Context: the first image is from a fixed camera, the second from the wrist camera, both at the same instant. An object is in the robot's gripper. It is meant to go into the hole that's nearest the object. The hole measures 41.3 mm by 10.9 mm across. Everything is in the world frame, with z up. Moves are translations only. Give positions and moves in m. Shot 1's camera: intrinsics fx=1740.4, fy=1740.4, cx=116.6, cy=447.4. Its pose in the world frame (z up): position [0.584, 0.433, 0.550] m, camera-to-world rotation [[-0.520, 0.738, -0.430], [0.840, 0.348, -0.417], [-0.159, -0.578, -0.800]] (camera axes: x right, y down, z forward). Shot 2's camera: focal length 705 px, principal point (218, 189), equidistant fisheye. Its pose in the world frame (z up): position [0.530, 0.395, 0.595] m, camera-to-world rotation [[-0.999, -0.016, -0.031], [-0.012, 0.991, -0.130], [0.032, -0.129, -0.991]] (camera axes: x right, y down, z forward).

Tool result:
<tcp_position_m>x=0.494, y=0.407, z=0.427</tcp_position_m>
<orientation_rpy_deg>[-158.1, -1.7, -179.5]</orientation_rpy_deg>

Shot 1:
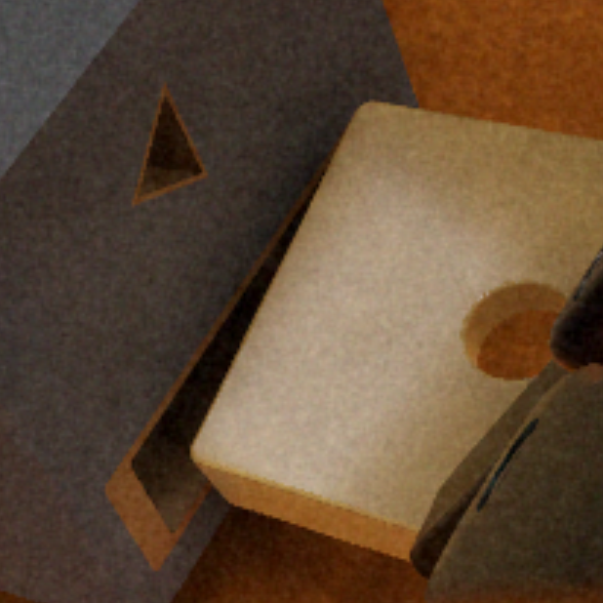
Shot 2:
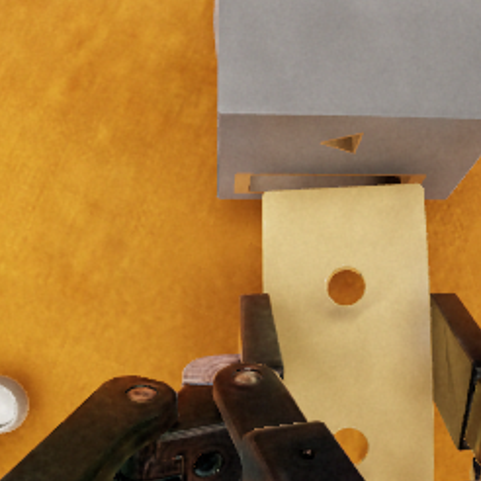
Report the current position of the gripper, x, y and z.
x=0.494, y=0.407, z=0.427

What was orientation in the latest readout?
[-158.1, -1.7, -179.5]
